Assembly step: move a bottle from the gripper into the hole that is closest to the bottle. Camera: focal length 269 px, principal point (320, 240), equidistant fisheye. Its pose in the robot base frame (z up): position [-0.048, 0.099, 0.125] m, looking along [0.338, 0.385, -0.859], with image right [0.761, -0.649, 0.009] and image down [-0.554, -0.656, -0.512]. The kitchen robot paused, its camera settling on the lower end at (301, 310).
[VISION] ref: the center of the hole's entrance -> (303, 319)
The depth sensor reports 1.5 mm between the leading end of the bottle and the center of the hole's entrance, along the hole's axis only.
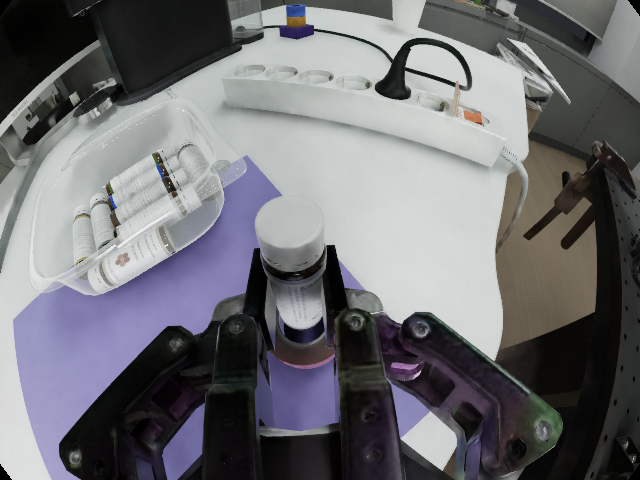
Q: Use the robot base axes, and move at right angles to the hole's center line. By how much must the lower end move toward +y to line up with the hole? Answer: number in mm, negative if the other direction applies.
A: -3.8

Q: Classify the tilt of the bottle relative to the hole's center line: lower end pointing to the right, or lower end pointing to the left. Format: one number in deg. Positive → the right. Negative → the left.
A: -1

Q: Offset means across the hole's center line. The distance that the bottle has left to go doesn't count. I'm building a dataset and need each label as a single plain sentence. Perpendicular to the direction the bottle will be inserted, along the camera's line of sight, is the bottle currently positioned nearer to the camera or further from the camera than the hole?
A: It is positioned further from the camera.

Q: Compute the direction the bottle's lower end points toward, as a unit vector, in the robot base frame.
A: [-0.05, -0.06, -1.00]

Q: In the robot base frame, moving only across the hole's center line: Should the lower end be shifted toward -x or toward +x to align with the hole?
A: -x

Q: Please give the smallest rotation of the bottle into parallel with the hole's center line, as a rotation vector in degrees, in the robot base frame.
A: [4, -3, 0]

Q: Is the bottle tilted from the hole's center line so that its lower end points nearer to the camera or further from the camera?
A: nearer
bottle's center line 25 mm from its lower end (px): (298, 291)
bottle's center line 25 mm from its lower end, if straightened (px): (298, 296)
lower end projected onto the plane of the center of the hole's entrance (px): (301, 311)
